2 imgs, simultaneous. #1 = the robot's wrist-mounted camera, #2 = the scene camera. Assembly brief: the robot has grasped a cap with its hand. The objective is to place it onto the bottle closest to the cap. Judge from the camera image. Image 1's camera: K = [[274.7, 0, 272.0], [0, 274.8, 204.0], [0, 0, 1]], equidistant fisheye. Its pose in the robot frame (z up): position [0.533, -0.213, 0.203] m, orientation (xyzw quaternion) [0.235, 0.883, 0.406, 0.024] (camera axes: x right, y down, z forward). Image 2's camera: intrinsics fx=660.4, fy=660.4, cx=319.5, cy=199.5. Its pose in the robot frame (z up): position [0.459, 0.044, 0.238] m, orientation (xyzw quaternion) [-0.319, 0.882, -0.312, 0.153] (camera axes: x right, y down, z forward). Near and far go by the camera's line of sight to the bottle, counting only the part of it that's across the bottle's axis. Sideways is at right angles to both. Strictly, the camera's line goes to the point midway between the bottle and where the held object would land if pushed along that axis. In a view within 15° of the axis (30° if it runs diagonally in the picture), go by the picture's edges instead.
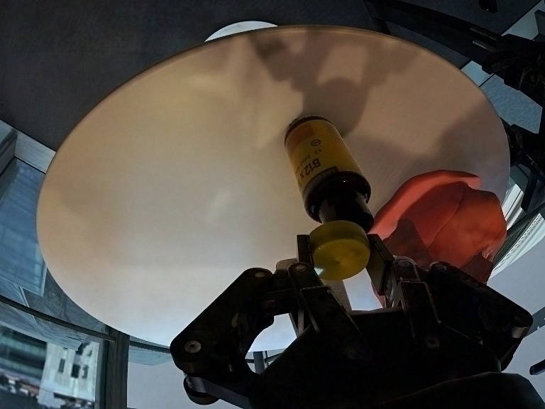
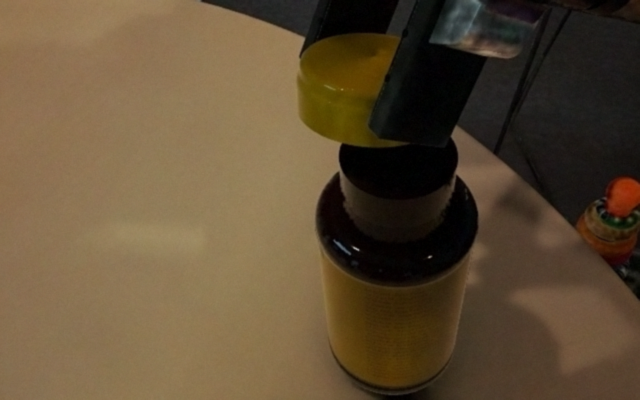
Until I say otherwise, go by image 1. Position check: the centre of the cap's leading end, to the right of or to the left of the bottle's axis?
Left
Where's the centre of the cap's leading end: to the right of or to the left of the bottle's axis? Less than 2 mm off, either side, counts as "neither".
Left
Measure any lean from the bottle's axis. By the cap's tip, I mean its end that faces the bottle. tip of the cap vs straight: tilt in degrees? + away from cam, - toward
+13°
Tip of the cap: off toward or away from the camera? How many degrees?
Away, 13°
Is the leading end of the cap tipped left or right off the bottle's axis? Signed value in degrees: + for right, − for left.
4
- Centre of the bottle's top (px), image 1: [351, 229]
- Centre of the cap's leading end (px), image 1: [336, 244]
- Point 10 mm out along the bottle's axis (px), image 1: [356, 241]
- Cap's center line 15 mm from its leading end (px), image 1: [339, 262]
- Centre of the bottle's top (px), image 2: [398, 154]
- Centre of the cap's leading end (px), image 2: [368, 108]
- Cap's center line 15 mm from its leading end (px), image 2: [373, 58]
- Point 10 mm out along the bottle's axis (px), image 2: [398, 127]
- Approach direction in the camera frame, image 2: [0.07, 0.65, 0.76]
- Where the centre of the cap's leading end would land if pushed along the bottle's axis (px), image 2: [368, 129]
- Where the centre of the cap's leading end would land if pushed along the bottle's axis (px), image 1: [332, 234]
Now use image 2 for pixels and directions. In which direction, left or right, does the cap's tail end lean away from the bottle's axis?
Right
